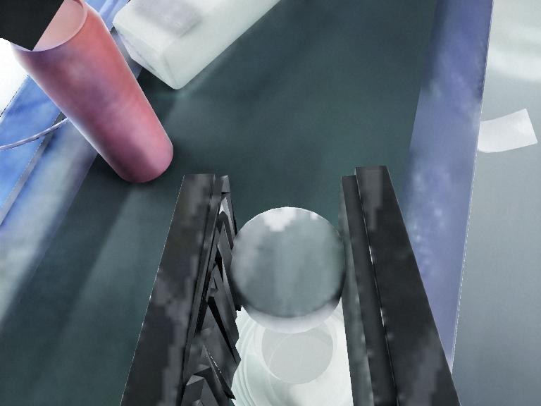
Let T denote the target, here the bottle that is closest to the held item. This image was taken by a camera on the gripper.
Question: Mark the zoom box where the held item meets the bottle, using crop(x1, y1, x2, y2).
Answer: crop(170, 160, 410, 400)
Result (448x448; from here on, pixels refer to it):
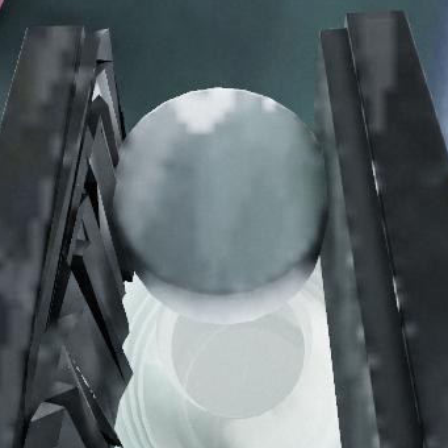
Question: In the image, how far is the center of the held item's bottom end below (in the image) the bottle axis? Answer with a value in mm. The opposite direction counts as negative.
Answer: -11.0
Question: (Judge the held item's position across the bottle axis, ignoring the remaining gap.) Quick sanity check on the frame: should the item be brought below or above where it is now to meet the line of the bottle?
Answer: Below
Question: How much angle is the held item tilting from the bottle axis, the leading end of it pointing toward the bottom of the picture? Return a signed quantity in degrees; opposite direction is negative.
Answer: 7
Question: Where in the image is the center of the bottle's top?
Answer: [233, 331]
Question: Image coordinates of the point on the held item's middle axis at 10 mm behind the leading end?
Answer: [220, 194]
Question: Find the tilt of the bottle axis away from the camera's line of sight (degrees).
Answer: 6°
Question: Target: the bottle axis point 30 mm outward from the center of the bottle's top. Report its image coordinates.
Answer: [225, 299]
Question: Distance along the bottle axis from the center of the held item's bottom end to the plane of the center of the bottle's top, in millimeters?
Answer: Can't tell exactly when looking along the axis: probably 14 to 27 mm. A side view would help.
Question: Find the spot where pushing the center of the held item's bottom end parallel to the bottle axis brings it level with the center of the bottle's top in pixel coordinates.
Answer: [228, 252]
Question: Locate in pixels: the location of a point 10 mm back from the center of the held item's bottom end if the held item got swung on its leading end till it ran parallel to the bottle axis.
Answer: [219, 204]
